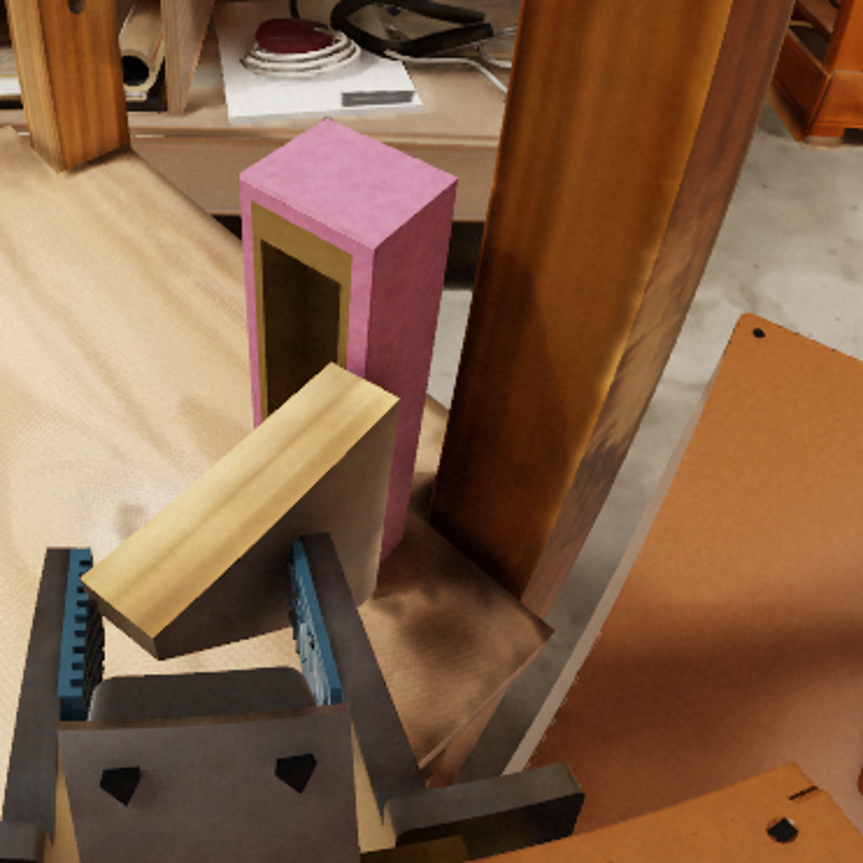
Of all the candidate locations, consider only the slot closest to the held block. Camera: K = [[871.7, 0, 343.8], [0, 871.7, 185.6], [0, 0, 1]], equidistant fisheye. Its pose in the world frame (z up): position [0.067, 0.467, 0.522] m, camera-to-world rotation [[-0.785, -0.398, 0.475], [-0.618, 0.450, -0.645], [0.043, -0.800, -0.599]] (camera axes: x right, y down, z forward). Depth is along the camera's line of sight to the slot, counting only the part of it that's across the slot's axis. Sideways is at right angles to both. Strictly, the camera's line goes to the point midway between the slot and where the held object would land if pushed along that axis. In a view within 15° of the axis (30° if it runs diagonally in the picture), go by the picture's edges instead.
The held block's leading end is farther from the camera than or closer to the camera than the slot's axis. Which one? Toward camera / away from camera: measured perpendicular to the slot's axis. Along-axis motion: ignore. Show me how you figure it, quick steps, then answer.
Leading end at (355, 490), slot at (299, 385)
Gap along the axis ≈ 5.6 mm
Pushed straight in, it lands at (369, 476)
Its miss has a component of 14.6 px farther from the camera
Scale that way ≈ 1.94 px/mm
Offset = 14.6 / 1.94 = 7.5 mm
So: farther
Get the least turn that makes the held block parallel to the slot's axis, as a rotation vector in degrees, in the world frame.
[-4, 0, -2]
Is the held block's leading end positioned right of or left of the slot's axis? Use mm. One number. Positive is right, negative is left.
28.5
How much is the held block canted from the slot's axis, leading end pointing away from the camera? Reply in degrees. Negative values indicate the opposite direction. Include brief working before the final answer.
If it were straight, the held block would be seen about 63° from end-on
It's seen about 58° from end-on
Its tail end leans 63 - 58 = 5° closer to the camera, so its leading end points farther from the camera
So: 5
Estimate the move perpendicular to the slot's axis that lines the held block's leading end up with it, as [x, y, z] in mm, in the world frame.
[23.0, 0.0, 18.4]
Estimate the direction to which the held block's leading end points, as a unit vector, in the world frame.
[0.03, -1.00, -0.07]
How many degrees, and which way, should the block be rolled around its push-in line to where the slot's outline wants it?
2° clockwise.
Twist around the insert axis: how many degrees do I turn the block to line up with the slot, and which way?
2°, clockwise
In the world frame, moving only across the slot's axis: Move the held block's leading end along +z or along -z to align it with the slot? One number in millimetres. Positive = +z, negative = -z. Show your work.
Move right ≈ -28.5 mm, along [-0.91, 0.00, -0.41]
Move farther from the camera ≈ -7.5 mm, along [0.41, 0.00, -0.91]
z: -28.5 × -0.41 + -7.5 × -0.91 = 18.5 mm
So: 18.5
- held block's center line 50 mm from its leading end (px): (222, 624)
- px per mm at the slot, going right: 4.0
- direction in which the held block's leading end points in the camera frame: [0.59, -0.40, 0.70]
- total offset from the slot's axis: 29.5 mm
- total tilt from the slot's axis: 4°
